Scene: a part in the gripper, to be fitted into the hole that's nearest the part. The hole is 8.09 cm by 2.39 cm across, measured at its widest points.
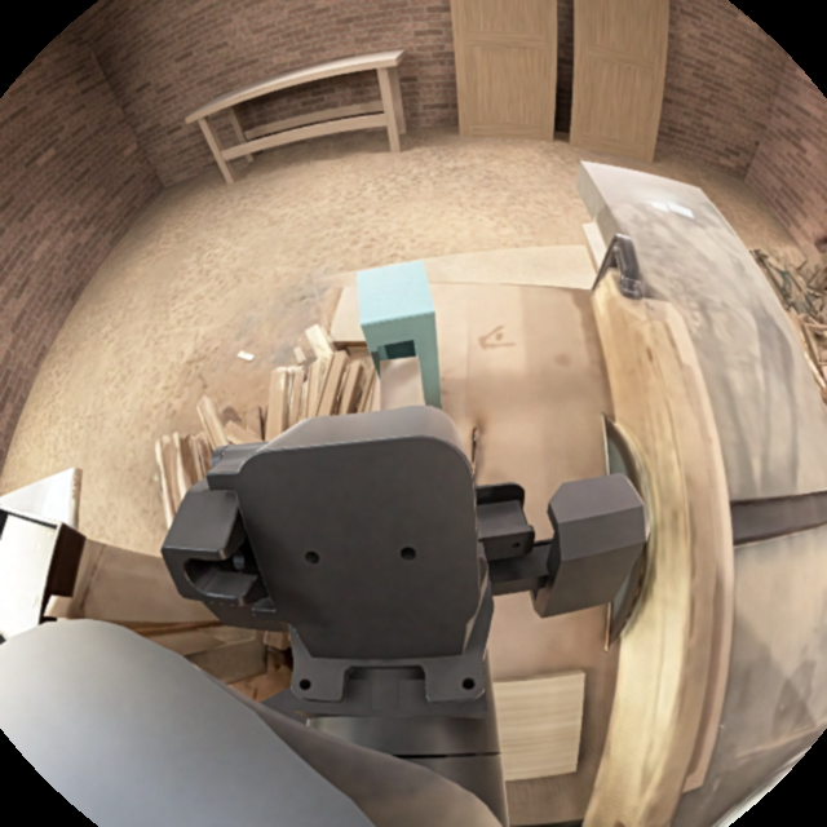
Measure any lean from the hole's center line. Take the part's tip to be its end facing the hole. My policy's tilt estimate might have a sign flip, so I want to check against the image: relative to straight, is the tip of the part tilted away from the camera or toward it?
The tip is tilted away from the camera.
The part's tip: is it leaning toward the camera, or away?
away
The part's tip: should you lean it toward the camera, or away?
toward
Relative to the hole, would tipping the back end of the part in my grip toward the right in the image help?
Yes
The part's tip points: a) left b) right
b
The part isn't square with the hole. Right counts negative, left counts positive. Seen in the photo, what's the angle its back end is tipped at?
4°
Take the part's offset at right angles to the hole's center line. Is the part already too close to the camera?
Yes
